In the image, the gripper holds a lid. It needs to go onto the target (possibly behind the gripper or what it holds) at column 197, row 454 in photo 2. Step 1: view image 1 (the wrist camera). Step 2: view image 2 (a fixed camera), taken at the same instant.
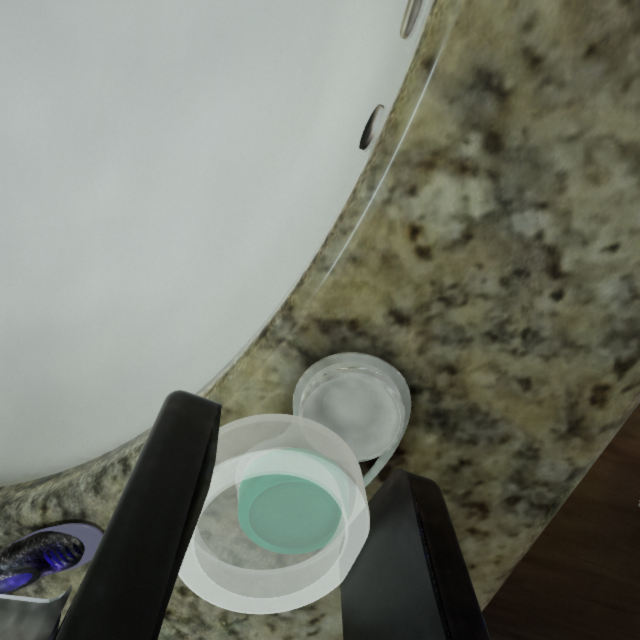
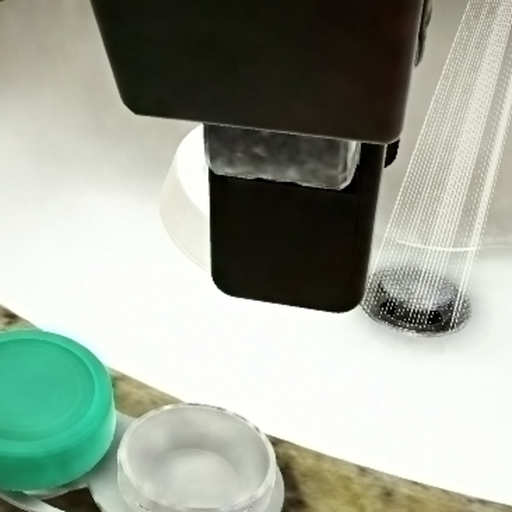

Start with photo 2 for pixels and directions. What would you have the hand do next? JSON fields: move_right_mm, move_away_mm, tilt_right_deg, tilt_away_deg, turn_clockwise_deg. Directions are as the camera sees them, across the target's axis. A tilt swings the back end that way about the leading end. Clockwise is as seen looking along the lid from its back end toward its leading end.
{"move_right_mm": -4.1, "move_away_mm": -15.9, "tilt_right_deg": -8, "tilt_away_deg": 9, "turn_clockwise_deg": 0}
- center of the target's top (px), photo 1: (351, 420)
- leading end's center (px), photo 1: (270, 498)
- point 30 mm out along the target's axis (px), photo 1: (351, 512)
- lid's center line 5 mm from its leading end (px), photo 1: (271, 519)
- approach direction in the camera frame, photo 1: [0.07, -0.36, 0.93]
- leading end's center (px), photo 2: (258, 220)
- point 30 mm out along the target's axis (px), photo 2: (217, 311)
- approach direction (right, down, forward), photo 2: [-0.06, 0.72, 0.69]
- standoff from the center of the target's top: 36.9 mm
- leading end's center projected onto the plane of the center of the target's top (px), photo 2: (230, 398)
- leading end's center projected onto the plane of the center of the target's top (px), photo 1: (296, 387)
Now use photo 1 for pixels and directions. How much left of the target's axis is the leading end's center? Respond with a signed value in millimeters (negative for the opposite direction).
14.5
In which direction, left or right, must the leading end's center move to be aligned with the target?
right
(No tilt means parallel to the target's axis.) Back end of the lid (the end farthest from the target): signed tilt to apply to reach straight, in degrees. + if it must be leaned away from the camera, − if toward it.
6°
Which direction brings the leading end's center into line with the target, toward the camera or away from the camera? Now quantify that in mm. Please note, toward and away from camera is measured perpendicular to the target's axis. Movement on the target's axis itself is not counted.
away, 7.8 mm
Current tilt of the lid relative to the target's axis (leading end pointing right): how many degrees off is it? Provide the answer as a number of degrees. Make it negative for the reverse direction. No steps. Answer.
-11
